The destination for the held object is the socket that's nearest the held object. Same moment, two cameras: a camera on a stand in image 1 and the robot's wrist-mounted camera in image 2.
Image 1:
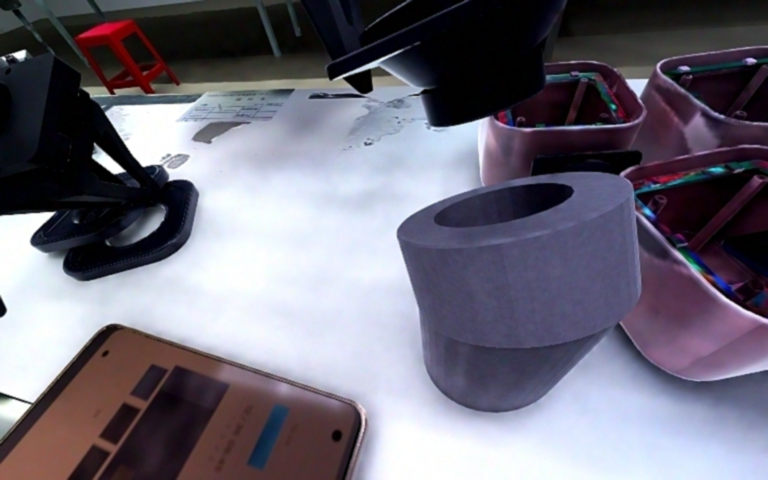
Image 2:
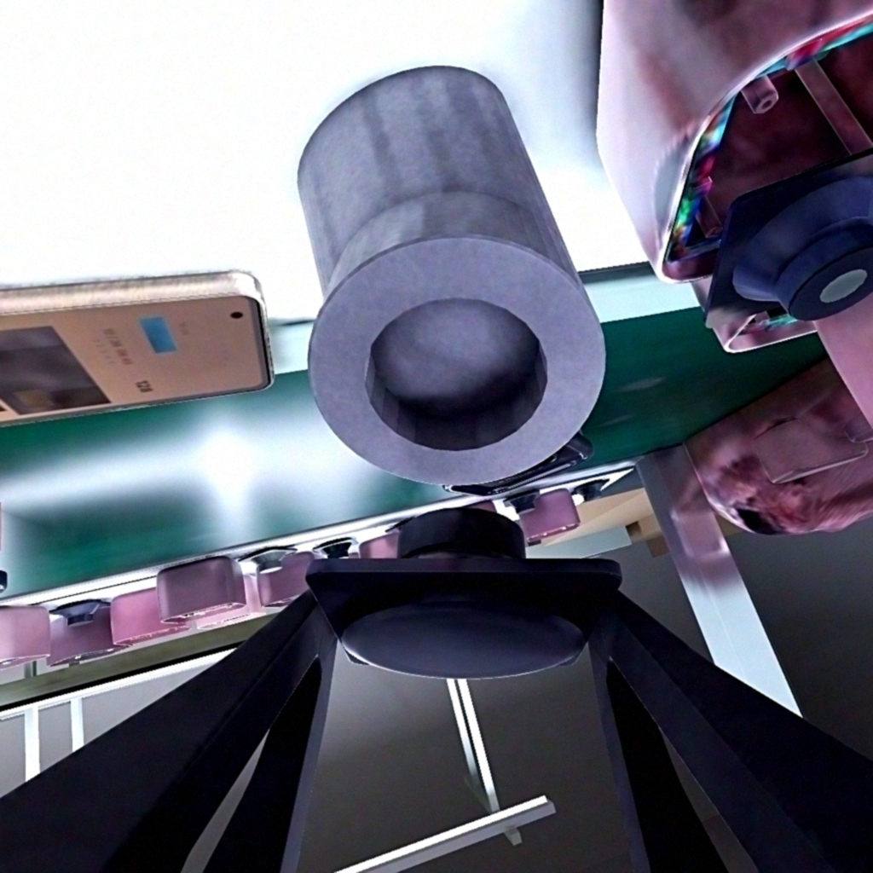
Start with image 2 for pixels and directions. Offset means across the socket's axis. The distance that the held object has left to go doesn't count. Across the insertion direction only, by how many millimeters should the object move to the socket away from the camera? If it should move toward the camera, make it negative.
-21.0 mm

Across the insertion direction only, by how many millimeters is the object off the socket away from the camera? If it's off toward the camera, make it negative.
+21.0 mm

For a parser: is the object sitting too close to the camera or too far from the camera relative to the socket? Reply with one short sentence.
It is too far from the camera.

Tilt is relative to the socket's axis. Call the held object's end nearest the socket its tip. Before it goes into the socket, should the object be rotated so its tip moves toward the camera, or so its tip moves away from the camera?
It should be rotated so its tip moves away from the camera.
